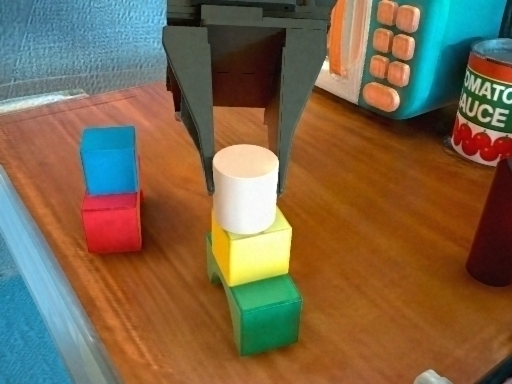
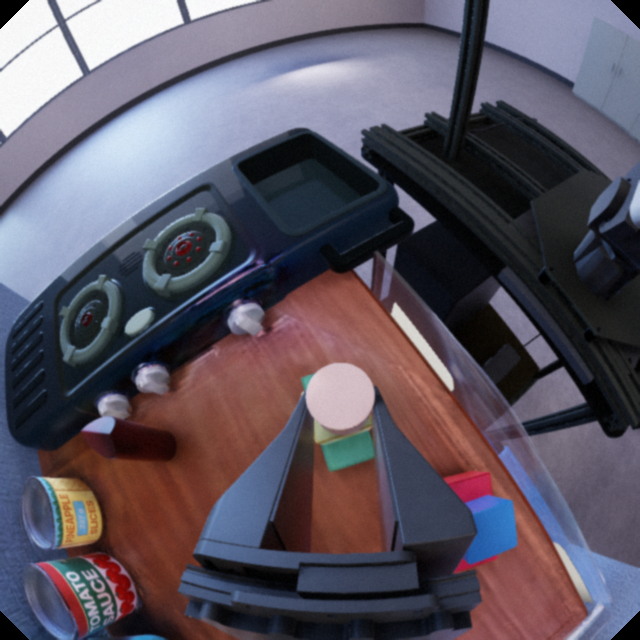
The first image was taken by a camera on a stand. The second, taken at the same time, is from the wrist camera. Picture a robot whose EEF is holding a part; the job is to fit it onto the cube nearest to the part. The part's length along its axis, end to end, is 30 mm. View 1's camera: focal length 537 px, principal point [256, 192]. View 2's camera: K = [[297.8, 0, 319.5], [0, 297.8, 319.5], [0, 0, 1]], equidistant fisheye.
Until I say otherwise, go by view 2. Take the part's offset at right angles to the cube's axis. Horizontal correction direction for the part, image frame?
left
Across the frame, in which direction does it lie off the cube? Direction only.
right
